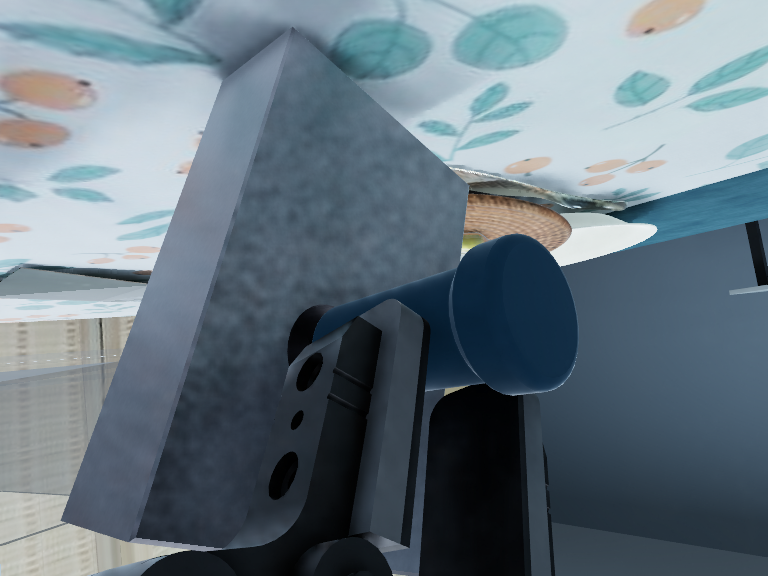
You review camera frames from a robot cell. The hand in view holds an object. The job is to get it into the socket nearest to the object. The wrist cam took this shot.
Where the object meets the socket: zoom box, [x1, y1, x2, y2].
[230, 170, 620, 560]
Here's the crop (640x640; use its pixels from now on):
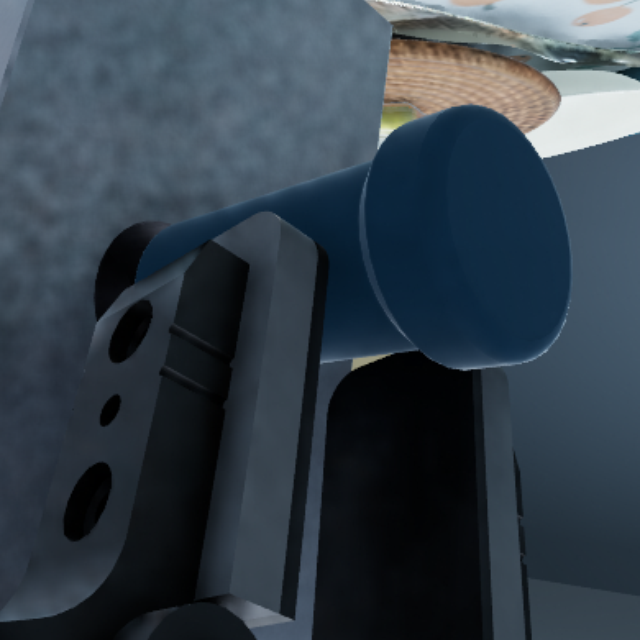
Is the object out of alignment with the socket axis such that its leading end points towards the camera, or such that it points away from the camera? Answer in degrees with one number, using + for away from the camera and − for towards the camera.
+2
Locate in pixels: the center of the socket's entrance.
(160, 301)
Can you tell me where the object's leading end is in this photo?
(196, 299)
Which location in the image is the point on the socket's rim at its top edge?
(150, 220)
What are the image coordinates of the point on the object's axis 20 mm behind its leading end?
(304, 274)
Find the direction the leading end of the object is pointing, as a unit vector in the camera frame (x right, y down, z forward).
[-0.69, 0.23, 0.68]
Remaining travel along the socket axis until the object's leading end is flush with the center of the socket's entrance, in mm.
7.0 mm
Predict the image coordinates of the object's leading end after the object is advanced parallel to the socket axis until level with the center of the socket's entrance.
(162, 303)
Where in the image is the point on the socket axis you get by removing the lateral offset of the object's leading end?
(194, 296)
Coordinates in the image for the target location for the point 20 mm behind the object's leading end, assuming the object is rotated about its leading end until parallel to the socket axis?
(309, 284)
